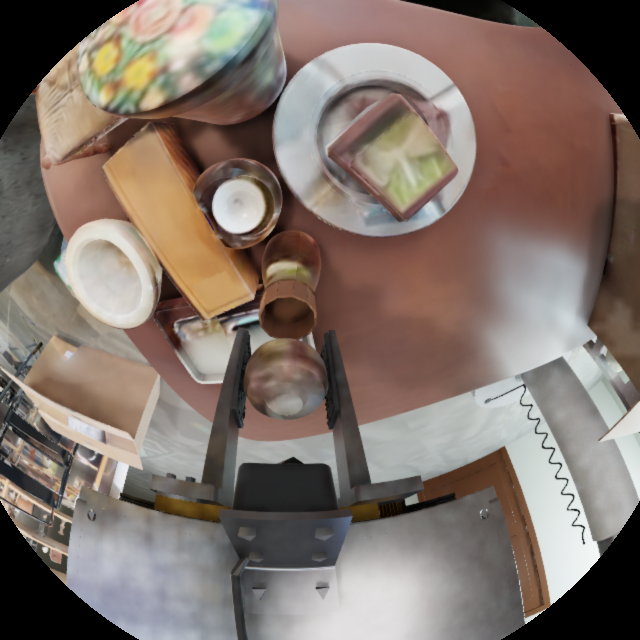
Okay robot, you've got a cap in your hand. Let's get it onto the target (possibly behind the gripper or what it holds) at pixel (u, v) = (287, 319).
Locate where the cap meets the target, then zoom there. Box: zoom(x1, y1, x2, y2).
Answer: zoom(190, 240, 410, 460)
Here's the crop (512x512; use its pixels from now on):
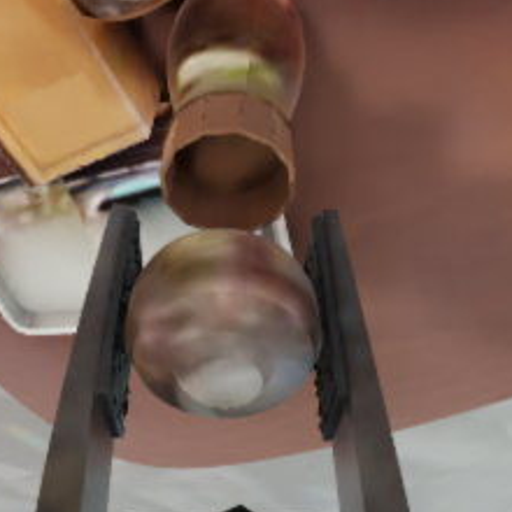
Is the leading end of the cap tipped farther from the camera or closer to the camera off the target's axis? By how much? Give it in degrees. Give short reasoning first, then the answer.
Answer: Leading end at (223, 301)
20 mm back along its center line: (223, 362)
If it were straight, that would be at (221, 373)
The difference has a component of 10.1 px closer to the camera
At about 2.62 px/mm, that's 10.1 / 2.62 = 3.9 mm
Its rear end leans asin(3.9 / 20) = 11° that way, so its leading end points farther from the camera
=> Farther, 11°
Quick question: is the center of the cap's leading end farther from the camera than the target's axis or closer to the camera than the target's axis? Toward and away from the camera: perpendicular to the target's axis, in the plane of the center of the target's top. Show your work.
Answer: Leading end at (223, 301), target at (227, 185)
Gap along the axis ≈ 33.5 mm
Pushed straight on, it lands at (227, 207)
Its miss has a component of 22.3 px farther from the camera
Scale that way ≈ 2.85 px/mm
Offset = 22.3 / 2.85 = 7.8 mm
=> Farther
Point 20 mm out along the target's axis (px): (224, 237)
